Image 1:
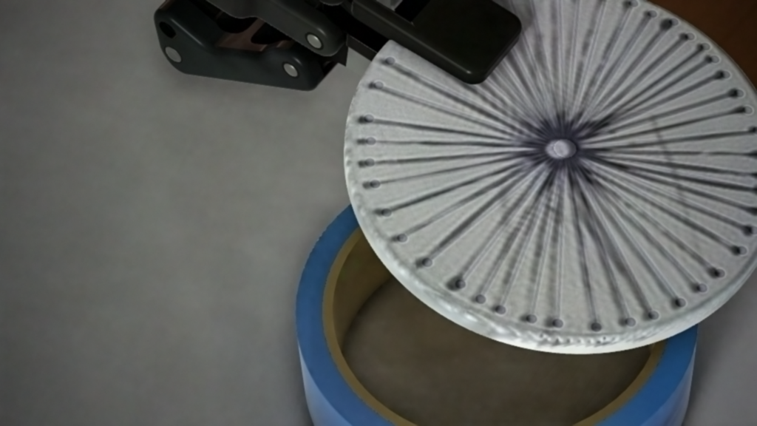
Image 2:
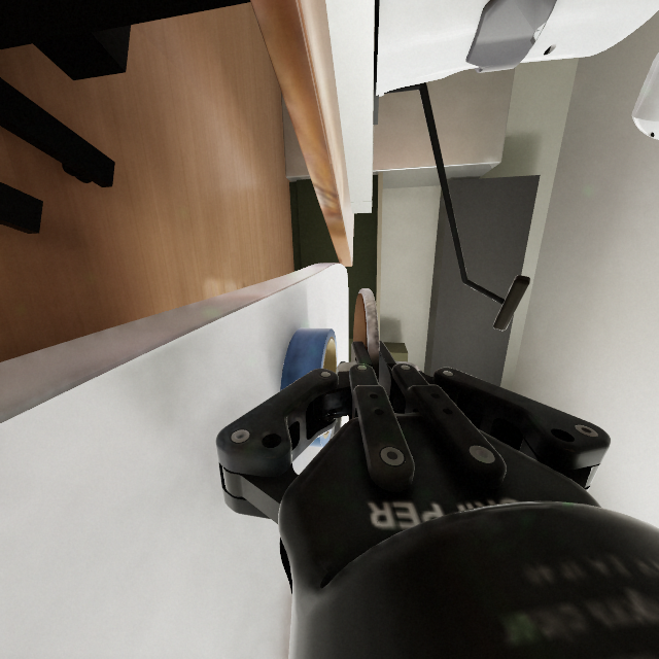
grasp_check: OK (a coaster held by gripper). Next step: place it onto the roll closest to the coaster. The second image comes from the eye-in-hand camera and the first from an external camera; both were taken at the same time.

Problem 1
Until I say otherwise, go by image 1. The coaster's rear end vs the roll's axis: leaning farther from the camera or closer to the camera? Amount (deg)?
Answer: 6° closer
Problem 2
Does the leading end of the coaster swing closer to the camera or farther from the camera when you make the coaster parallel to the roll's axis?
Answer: closer
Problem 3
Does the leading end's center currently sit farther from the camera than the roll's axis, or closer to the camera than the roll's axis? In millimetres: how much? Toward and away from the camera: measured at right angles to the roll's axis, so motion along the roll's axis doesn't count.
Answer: 24.3 mm farther
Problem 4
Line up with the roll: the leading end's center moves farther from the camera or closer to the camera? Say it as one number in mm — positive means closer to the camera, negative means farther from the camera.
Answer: +24.3
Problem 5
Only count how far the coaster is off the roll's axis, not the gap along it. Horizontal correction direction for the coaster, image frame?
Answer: left
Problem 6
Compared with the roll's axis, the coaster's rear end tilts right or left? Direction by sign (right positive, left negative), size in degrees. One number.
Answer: +6
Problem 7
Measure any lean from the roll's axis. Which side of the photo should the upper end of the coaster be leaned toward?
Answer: The left.
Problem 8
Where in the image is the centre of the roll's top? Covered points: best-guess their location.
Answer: (495, 305)
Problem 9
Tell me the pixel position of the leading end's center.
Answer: (560, 166)
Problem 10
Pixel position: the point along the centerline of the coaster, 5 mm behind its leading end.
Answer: (563, 155)
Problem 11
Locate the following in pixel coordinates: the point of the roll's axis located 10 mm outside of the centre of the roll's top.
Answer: (495, 280)
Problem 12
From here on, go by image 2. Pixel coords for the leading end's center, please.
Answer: (357, 354)
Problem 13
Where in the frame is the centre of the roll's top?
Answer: (330, 384)
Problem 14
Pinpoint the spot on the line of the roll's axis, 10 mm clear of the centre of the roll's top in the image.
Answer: (342, 385)
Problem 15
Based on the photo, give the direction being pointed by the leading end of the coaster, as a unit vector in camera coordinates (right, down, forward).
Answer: [-1.00, -0.01, 0.01]
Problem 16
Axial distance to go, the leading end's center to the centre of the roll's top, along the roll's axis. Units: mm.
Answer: 22.8 mm
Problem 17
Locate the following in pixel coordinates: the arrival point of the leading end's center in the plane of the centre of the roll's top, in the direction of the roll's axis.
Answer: (329, 353)
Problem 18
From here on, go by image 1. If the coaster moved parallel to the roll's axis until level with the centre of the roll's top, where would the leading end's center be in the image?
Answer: (558, 226)
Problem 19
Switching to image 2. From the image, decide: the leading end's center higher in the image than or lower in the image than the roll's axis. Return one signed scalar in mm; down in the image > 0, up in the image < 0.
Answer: -25.1
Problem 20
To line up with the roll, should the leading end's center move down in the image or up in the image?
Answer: down
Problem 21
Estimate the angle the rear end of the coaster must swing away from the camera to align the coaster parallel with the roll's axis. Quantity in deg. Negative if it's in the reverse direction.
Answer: -8
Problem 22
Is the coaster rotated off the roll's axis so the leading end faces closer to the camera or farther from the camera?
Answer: closer
